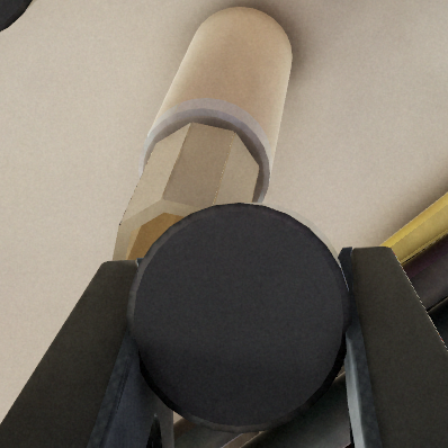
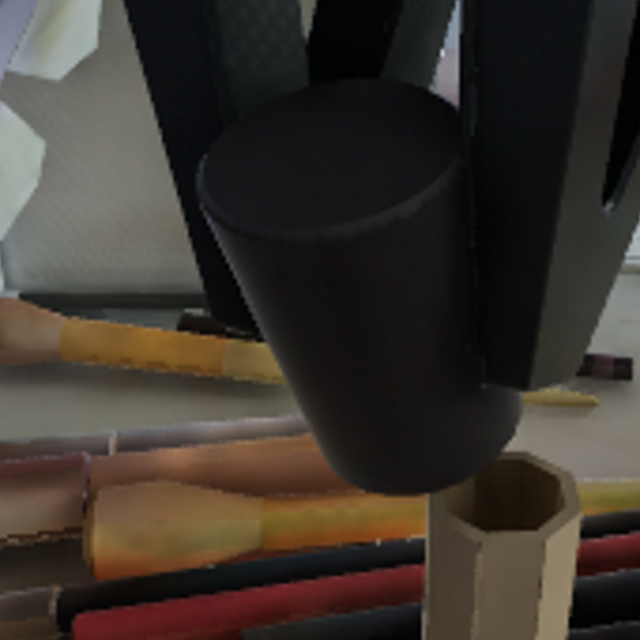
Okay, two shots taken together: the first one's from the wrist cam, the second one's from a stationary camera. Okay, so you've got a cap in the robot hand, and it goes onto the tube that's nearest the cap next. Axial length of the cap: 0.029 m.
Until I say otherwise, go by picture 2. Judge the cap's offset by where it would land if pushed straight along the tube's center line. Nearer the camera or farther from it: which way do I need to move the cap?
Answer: Nearer the camera.
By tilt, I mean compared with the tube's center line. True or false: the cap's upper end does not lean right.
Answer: true
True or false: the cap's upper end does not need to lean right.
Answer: false
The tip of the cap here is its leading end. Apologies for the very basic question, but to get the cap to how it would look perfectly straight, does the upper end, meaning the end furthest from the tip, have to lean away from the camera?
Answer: Yes
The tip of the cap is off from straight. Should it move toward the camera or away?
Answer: toward
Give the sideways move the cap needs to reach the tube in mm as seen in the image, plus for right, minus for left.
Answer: +7.8 mm
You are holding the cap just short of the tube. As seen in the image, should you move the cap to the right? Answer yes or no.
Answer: Yes
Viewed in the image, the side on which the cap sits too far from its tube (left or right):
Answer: Left
